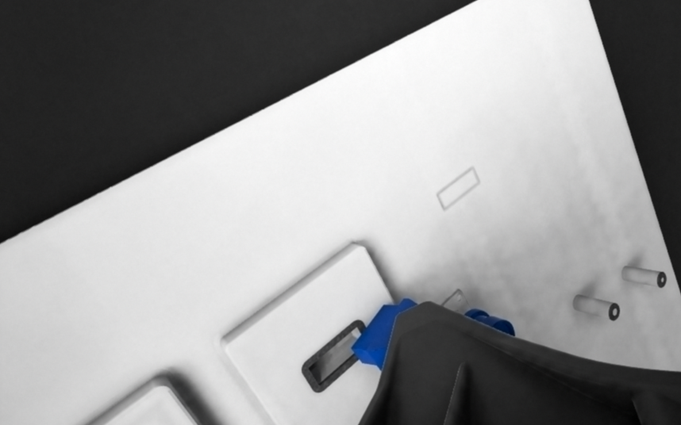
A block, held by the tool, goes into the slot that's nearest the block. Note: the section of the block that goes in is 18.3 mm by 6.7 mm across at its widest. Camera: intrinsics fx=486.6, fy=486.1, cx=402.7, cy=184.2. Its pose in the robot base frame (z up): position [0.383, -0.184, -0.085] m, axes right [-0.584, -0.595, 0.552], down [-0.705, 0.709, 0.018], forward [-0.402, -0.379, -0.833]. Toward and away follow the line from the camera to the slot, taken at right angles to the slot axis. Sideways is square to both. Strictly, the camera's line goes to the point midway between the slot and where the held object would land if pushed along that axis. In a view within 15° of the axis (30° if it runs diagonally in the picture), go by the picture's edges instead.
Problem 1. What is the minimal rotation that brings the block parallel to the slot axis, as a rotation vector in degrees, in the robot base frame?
[-15, 0, 0]
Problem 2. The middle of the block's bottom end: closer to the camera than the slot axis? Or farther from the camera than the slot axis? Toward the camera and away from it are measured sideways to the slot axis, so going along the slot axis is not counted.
Farther
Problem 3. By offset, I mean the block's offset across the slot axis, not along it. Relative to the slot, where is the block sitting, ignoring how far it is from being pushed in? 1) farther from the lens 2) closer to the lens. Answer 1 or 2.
1
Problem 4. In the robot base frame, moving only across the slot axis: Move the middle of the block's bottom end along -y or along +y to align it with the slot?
+y
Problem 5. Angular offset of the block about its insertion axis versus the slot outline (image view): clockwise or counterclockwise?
counterclockwise
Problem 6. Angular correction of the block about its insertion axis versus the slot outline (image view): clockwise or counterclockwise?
clockwise
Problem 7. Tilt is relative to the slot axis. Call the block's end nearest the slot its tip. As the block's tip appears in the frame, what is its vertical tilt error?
Tip tilted down
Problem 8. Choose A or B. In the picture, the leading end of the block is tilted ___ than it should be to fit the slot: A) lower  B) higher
A
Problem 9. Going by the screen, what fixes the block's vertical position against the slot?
Bring it lower
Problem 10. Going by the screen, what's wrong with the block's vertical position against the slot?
It's high
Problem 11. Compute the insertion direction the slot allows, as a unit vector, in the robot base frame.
[0.00, 0.00, -1.00]
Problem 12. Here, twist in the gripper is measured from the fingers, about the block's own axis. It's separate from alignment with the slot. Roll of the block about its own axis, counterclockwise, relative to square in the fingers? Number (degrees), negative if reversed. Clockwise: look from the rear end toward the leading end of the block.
-9
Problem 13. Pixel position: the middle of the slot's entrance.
(339, 355)
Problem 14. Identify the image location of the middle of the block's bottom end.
(373, 333)
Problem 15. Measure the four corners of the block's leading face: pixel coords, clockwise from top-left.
(383, 304), (394, 319), (362, 363), (350, 348)
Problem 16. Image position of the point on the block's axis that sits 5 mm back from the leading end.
(383, 333)
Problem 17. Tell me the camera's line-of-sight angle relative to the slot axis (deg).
33°
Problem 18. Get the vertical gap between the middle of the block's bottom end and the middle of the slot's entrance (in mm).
3 mm
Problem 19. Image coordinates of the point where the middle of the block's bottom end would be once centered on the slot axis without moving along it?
(343, 358)
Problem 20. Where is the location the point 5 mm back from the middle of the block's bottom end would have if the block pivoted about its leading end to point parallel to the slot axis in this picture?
(381, 337)
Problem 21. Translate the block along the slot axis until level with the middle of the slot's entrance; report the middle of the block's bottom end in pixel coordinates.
(368, 330)
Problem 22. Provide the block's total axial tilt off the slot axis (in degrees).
15°
